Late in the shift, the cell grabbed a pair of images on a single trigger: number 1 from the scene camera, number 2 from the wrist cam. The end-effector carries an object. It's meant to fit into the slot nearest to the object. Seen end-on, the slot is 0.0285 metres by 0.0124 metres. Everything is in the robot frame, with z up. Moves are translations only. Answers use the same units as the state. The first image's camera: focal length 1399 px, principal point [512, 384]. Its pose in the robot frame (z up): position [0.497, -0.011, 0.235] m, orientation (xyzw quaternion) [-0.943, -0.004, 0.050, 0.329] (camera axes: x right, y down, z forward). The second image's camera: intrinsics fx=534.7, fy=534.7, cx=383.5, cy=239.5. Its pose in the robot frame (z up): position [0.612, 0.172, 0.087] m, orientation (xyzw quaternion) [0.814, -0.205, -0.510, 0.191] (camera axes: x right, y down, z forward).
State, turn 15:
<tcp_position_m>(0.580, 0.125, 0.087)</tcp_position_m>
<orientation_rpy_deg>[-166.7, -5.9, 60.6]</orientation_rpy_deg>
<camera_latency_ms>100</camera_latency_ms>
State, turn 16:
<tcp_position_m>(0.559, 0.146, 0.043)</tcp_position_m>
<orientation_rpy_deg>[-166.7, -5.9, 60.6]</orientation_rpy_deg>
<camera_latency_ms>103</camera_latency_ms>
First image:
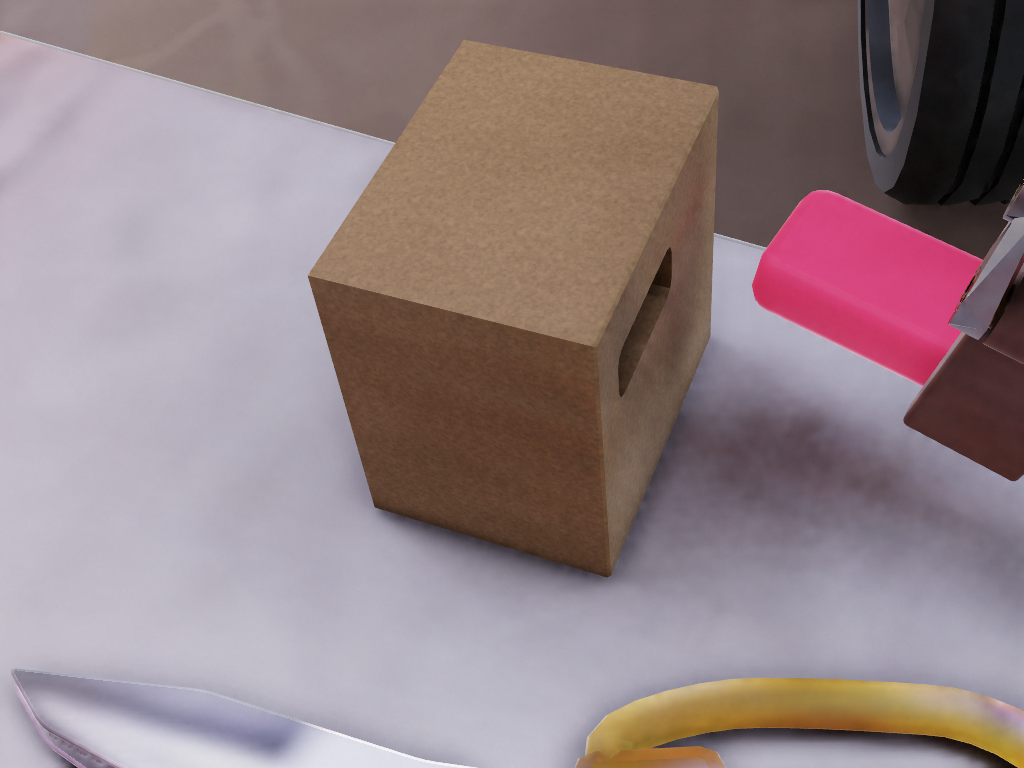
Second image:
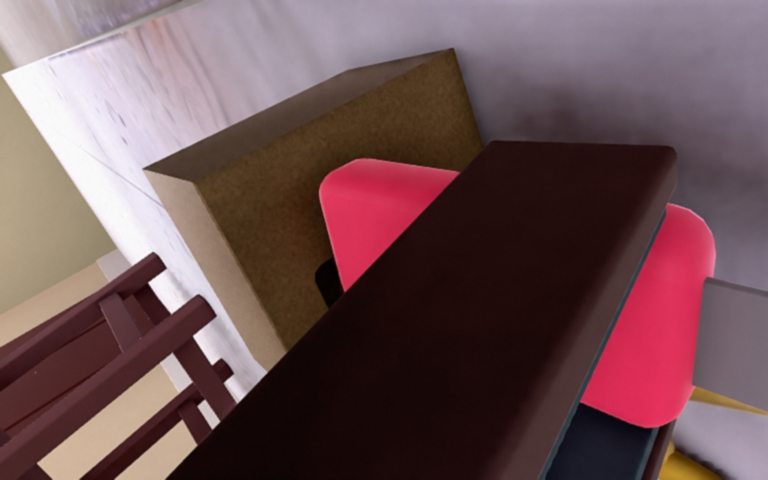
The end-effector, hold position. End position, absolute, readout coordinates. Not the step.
(0.559, 0.146, 0.043)
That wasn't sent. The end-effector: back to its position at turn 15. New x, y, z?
(0.580, 0.125, 0.087)
